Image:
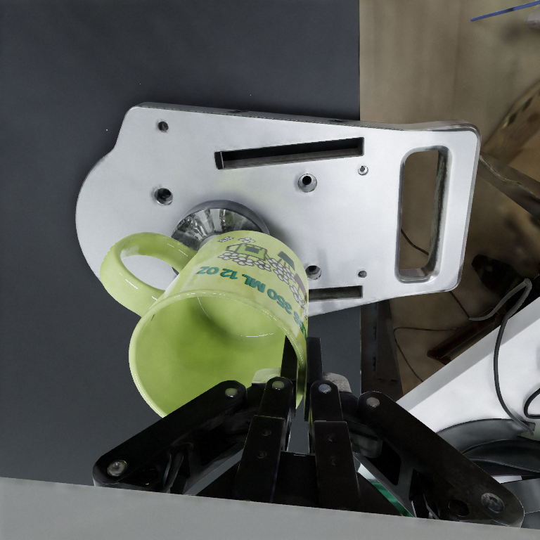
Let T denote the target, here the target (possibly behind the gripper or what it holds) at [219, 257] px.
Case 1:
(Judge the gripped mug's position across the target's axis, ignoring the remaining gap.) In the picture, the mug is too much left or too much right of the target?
Too much right
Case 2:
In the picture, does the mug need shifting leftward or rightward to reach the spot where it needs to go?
It needs shifting leftward.
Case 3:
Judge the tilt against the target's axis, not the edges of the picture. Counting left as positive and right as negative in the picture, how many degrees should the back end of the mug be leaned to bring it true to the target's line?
-6°
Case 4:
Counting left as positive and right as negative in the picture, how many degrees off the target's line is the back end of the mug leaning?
6°
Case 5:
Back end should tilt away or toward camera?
away
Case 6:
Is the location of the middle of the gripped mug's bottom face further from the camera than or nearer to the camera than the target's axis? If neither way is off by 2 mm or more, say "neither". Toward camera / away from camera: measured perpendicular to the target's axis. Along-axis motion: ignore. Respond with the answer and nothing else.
Further
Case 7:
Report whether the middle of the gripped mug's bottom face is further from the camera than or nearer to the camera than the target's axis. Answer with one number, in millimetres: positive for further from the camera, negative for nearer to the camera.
12
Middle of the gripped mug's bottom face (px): (247, 287)
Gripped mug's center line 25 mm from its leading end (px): (241, 304)
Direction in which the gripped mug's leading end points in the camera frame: [0.11, -0.38, 0.92]
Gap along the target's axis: 11 mm
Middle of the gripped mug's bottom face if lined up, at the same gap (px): (216, 265)
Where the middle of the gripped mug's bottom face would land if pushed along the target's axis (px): (248, 279)
